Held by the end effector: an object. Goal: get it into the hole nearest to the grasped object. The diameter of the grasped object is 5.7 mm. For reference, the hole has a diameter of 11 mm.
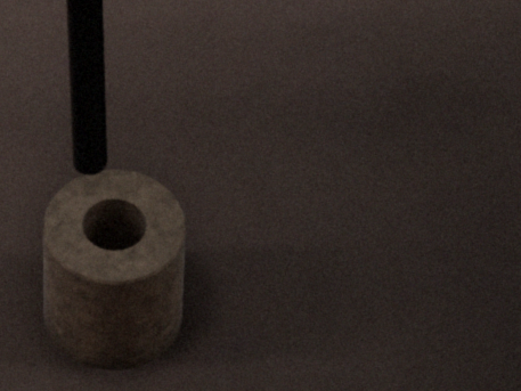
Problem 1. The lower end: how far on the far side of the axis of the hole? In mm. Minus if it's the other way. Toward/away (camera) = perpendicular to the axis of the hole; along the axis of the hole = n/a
1.7
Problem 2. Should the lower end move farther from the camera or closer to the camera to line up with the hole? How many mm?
1.7 mm closer
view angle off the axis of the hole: 37 degrees
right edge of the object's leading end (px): (107, 161)
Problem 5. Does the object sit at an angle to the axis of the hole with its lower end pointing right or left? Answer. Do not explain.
right
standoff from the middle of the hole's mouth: 15.3 mm
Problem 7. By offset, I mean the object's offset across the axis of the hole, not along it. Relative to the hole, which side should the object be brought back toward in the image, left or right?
Right
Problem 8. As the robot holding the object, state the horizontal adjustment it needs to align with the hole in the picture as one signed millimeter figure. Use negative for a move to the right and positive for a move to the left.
-4.3 mm
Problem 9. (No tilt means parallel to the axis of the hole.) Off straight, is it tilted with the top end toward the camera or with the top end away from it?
Top away
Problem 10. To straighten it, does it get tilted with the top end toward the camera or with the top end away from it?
Top toward
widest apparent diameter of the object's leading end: 34 px
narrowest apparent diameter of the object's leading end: 26 px
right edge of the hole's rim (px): (146, 225)
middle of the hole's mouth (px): (114, 224)
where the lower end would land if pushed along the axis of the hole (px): (89, 216)
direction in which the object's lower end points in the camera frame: [0.03, 0.62, 0.78]
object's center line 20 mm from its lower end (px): (87, 84)
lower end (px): (90, 161)
